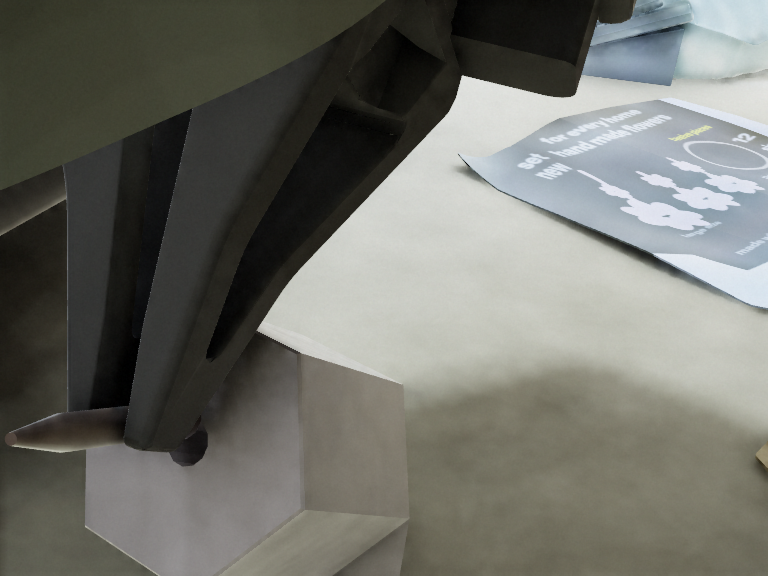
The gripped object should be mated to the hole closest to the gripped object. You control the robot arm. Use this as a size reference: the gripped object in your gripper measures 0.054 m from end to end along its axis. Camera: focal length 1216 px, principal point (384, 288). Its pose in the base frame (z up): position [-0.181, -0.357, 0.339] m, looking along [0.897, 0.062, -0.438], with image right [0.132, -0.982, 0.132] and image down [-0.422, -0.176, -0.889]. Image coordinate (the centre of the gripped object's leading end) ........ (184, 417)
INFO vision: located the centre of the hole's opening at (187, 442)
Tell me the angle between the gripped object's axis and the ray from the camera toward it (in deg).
22°
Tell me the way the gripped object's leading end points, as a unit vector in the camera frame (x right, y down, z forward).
[0.22, 0.06, 0.97]
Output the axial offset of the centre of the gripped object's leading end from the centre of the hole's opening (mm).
3.3 mm
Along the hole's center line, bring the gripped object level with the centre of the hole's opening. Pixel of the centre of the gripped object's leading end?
(195, 419)
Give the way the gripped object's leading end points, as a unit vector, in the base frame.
[0.88, -0.16, -0.45]
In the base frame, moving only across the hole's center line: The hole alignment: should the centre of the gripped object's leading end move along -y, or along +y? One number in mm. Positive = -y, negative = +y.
-0.6
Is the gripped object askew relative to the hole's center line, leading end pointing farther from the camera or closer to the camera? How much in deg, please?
Farther, 15°
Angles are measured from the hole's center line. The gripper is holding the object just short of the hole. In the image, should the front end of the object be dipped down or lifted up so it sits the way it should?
down
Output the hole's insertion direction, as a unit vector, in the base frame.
[0.76, -0.41, -0.50]
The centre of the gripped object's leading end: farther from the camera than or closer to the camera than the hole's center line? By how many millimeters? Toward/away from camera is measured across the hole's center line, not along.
Closer, 0.7 mm
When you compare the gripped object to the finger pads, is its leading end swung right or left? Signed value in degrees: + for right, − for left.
1
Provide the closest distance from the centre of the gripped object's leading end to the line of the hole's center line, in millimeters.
3.9 mm
